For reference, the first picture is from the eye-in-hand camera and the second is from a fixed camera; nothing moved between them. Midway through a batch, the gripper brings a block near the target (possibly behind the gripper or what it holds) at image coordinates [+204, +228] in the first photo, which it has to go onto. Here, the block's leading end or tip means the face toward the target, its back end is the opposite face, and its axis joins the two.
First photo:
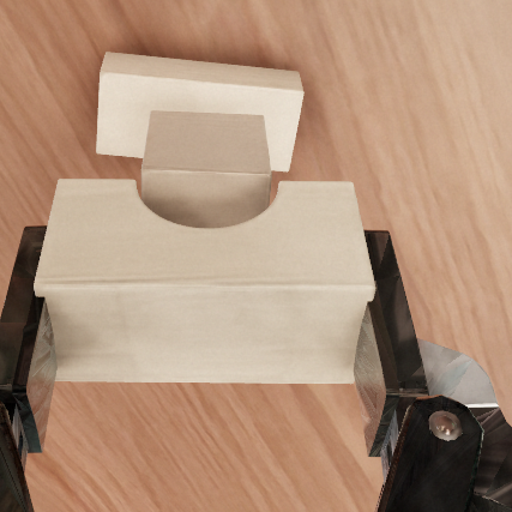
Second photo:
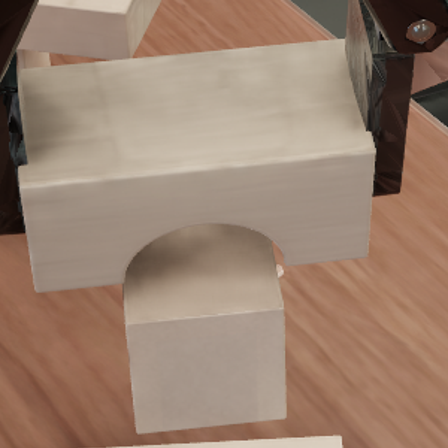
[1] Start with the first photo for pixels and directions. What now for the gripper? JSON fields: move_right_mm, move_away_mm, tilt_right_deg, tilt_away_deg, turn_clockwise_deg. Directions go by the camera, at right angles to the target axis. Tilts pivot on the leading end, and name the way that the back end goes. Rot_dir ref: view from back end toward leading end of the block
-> {"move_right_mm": -0.3, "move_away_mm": 4.8, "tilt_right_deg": 0, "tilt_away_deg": -9, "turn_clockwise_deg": 1}
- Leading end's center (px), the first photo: (205, 228)
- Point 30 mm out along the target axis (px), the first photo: (202, 320)
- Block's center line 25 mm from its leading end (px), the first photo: (204, 321)
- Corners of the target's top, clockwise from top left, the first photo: (139, 169), (273, 174), (263, 282), (139, 278)
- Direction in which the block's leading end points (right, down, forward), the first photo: [0.00, -0.60, 0.80]
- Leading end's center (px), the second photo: (194, 218)
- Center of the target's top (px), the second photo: (197, 262)
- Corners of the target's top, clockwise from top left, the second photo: (114, 218), (266, 204), (286, 308), (123, 324)
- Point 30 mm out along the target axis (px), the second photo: (189, 132)
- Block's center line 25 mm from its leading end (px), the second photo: (190, 122)
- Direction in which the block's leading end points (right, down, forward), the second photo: [-0.02, 0.65, 0.76]
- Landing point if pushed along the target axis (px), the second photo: (196, 245)
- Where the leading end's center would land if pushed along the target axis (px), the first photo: (205, 211)
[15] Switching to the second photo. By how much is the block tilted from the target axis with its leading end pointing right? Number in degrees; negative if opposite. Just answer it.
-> -1
